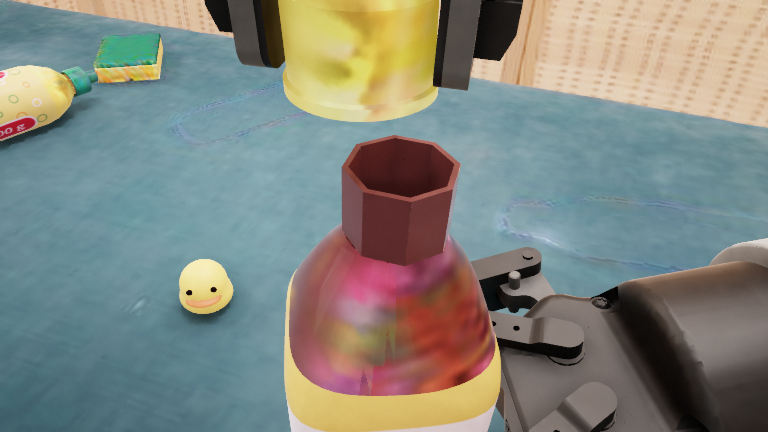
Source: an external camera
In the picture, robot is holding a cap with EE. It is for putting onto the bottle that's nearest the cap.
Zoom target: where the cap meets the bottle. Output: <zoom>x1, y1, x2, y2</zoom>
<zoom>180, 0, 490, 310</zoom>
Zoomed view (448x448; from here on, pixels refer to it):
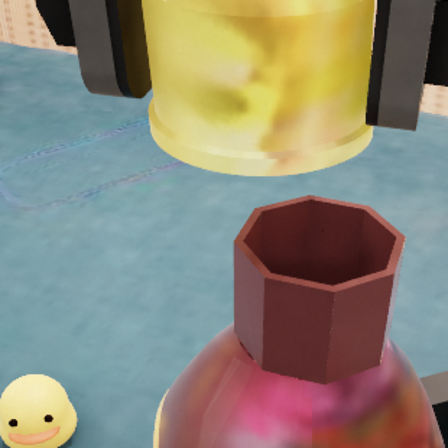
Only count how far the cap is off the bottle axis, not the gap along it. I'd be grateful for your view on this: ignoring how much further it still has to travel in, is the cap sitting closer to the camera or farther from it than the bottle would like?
farther
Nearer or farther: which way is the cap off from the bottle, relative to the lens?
Farther
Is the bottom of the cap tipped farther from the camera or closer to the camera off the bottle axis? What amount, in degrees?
farther, 1 degree
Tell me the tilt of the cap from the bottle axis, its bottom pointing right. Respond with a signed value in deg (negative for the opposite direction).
1
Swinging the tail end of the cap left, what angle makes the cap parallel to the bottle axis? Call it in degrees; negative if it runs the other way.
-1
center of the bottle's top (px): [321, 238]
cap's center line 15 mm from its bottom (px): [261, 25]
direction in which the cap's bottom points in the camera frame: [-0.02, 0.78, 0.63]
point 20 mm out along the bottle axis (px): [330, 121]
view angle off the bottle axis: 57 degrees
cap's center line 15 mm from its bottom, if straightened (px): [263, 25]
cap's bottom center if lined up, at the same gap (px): [328, 143]
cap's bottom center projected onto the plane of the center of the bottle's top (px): [260, 221]
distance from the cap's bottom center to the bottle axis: 10.9 mm
